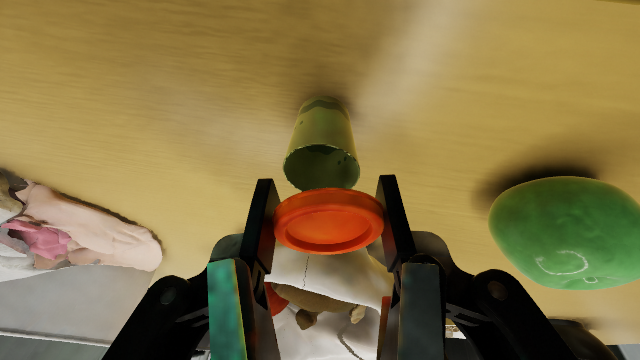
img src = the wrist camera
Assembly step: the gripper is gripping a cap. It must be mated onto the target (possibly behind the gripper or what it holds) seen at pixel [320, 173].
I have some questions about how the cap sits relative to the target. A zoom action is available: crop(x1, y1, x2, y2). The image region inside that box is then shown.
crop(270, 80, 460, 270)
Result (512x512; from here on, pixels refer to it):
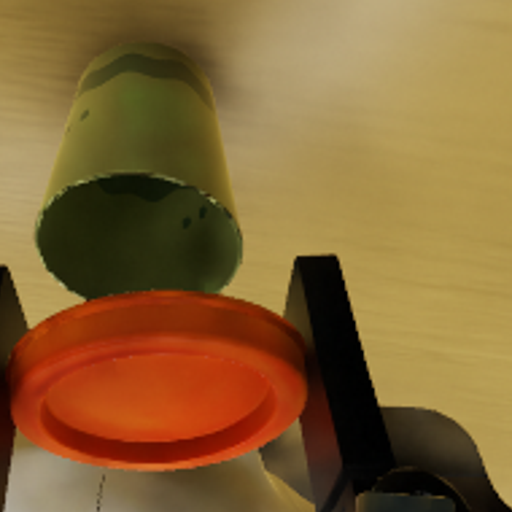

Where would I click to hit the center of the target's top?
(136, 252)

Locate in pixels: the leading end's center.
(156, 375)

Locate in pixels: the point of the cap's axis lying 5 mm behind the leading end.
(158, 401)

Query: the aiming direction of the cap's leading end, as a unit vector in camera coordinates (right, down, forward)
[-0.02, -0.77, 0.64]

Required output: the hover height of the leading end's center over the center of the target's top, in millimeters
30.8 mm

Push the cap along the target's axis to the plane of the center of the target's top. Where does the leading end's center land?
(171, 244)

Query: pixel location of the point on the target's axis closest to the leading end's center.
(115, 381)

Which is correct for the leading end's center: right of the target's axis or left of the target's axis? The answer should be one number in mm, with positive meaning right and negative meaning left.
7.2

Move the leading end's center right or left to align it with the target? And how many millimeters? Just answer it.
left, 7.2 mm

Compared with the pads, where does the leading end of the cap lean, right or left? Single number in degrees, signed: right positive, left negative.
-1

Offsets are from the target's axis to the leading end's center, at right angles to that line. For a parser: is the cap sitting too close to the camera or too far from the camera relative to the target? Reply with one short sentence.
It is too close to the camera.

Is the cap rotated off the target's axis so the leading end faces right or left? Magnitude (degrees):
left, 8 deg

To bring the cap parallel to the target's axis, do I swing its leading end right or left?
right
